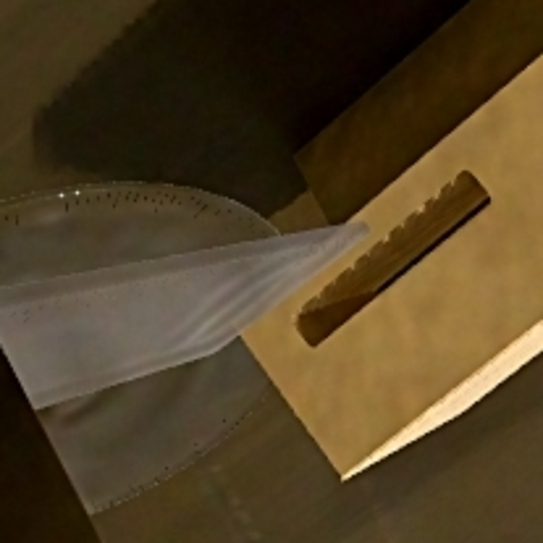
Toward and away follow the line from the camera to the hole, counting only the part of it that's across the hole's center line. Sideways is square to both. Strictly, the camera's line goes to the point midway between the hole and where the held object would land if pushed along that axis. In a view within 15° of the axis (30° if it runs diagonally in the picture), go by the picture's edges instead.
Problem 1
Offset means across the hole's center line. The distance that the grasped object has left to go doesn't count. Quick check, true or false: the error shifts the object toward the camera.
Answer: False
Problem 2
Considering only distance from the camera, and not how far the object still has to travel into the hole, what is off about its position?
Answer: It is too far from the camera
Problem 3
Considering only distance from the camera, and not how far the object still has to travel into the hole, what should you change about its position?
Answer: Move it closer to the camera
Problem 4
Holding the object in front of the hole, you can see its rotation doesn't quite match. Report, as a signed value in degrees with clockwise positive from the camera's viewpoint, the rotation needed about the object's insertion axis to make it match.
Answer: -2.6 degrees
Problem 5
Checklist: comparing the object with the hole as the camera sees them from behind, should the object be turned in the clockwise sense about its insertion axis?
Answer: No
